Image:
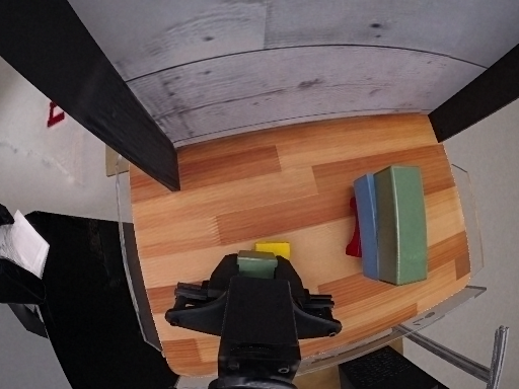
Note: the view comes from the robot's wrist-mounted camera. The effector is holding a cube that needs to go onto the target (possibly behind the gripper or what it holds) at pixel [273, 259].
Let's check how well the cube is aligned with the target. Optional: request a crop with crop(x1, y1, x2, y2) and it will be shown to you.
crop(190, 210, 320, 340)
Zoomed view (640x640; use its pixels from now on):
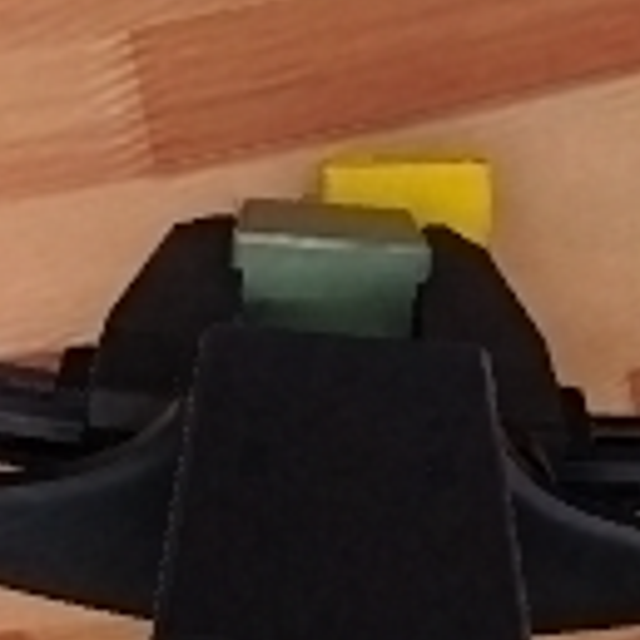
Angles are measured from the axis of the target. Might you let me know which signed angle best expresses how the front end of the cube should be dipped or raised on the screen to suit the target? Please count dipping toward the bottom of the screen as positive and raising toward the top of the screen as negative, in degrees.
+6°
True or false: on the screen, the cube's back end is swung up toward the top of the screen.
False
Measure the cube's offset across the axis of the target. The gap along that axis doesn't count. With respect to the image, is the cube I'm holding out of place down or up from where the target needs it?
down
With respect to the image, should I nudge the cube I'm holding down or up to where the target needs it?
up
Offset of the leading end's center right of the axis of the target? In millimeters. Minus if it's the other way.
-15.4
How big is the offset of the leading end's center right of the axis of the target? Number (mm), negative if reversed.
-15.4
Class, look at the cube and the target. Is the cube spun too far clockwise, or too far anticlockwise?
clockwise
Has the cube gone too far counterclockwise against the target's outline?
No
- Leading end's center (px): (321,286)
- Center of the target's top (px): (409,242)
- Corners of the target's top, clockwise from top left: (322,160), (492,156), (494,320), (324,326)
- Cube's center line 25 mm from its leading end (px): (324,327)
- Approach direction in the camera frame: [-0.03, 0.17, 0.99]
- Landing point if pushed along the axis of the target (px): (320,280)
